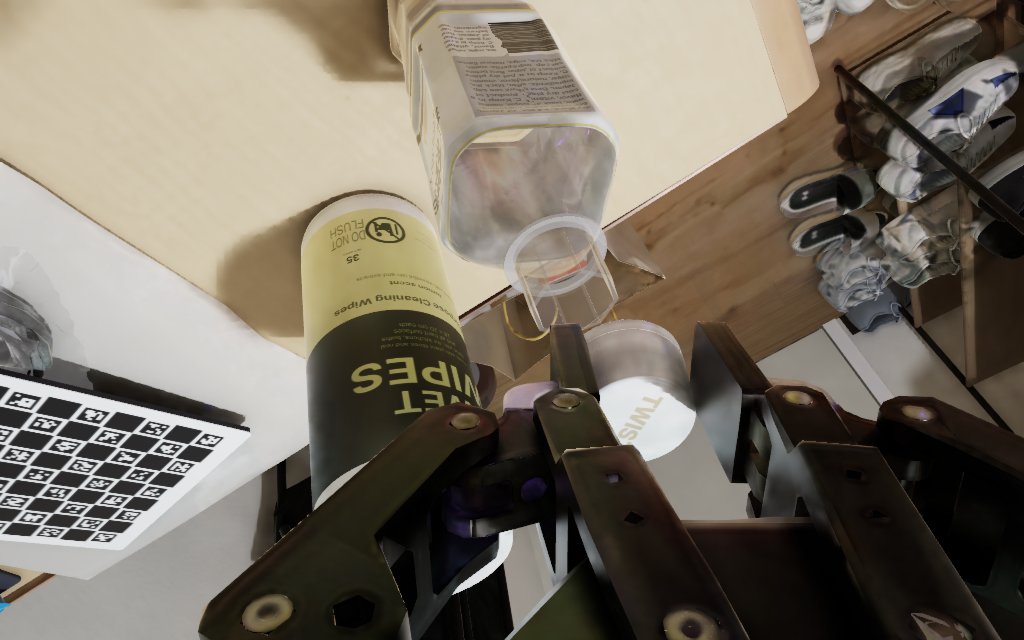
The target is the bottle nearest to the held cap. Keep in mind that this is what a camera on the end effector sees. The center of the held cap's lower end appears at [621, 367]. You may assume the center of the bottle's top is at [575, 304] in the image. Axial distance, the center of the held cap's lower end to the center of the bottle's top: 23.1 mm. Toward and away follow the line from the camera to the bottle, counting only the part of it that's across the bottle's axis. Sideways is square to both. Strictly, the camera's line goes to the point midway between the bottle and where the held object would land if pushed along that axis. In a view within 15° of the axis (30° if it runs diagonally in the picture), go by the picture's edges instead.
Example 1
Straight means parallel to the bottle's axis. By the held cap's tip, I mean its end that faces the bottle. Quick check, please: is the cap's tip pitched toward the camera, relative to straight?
No

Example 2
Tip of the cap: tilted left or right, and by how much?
Right by 6°

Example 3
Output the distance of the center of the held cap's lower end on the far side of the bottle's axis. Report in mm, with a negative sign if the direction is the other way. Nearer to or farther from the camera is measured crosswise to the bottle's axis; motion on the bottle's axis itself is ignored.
5.0

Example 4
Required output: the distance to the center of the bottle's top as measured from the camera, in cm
19.9 cm

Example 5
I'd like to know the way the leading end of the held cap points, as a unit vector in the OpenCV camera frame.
[-0.04, -0.57, 0.82]

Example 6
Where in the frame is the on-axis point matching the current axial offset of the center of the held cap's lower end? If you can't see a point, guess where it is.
[600, 364]
